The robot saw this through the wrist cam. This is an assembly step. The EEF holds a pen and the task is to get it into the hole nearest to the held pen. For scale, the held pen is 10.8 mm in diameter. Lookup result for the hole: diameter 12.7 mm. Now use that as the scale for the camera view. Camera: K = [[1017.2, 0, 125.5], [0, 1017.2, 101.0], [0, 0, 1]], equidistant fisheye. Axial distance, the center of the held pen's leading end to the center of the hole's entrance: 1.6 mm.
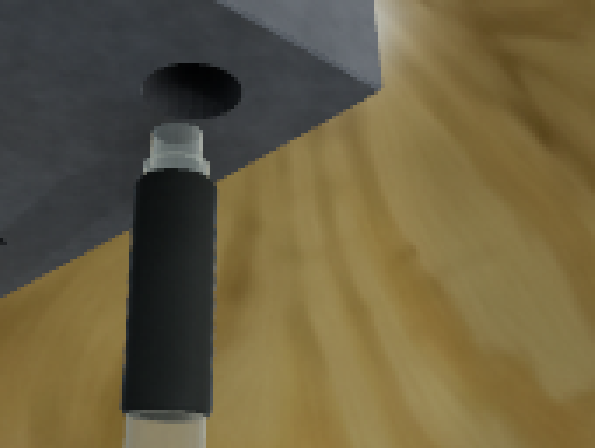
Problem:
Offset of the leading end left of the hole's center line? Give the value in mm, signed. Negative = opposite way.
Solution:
2
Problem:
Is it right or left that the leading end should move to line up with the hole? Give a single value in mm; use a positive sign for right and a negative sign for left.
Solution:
2
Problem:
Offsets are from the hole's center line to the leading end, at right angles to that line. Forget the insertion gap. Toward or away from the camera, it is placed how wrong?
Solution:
Too far away from the camera
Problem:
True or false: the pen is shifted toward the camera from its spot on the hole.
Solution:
False
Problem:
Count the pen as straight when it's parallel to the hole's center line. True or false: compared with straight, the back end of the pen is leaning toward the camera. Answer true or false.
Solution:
false
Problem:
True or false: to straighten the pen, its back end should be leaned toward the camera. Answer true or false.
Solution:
true
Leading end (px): [177, 133]
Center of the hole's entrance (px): [192, 92]
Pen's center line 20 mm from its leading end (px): [172, 280]
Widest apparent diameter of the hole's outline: 102 px
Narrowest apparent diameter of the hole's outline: 56 px
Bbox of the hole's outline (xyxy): [141, 62, 242, 119]
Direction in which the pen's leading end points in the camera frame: [0.05, -0.90, 0.44]
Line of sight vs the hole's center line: 56 deg
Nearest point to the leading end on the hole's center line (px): [191, 102]
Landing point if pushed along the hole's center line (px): [178, 122]
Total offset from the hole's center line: 8 mm
